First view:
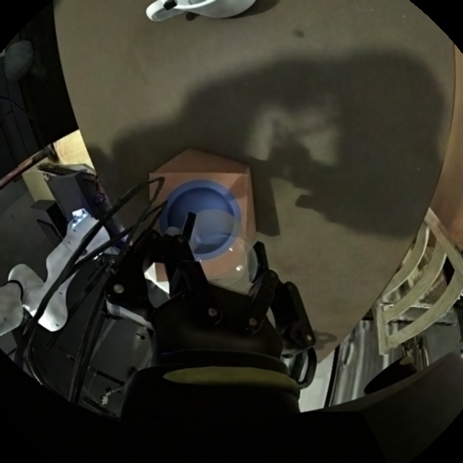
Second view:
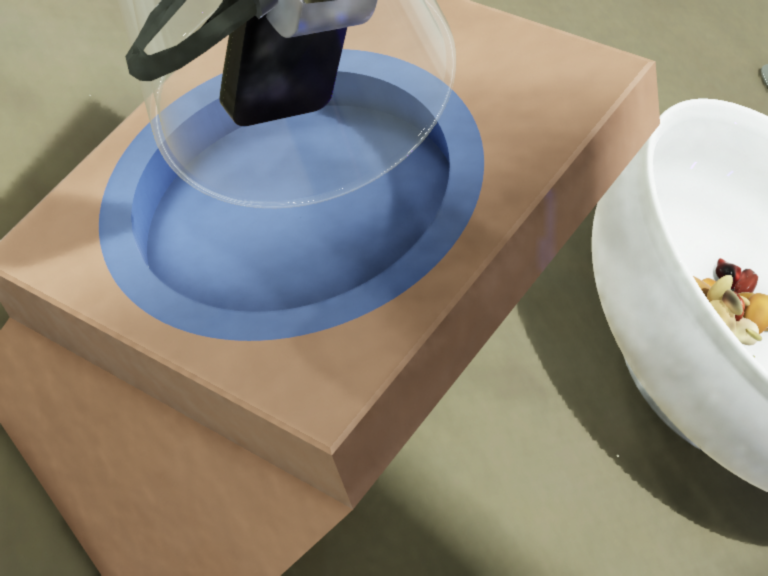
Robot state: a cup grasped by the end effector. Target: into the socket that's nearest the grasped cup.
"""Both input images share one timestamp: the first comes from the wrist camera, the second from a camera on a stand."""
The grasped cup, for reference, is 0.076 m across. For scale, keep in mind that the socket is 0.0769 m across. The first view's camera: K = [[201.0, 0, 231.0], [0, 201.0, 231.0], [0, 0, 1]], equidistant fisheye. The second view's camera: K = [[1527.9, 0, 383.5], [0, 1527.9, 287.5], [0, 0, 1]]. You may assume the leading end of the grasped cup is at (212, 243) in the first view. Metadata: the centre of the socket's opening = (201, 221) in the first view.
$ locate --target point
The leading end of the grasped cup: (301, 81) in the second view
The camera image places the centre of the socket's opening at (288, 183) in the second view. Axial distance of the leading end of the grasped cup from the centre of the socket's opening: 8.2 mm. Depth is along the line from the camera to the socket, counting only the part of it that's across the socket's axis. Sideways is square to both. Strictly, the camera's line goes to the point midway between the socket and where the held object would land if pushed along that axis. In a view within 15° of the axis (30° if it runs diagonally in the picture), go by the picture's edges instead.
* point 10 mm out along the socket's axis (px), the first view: (202, 223)
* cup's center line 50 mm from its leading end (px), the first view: (218, 255)
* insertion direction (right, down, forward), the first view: [-0.25, -0.25, 0.94]
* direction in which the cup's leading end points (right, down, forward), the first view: [-0.20, -0.16, 0.97]
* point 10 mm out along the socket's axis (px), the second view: (278, 153)
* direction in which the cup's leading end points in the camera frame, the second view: [0.21, 0.54, 0.82]
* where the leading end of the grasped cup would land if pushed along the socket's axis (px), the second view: (309, 106)
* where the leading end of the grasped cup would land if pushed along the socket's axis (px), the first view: (211, 241)
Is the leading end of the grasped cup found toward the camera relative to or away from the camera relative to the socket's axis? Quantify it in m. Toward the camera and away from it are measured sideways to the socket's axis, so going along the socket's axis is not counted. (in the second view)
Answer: away, 0.0235 m
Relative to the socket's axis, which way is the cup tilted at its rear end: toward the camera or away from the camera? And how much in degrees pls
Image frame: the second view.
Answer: toward, 6°
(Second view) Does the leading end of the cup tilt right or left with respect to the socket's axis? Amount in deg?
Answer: right, 3°
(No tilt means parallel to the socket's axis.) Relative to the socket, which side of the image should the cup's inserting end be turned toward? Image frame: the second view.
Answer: Left
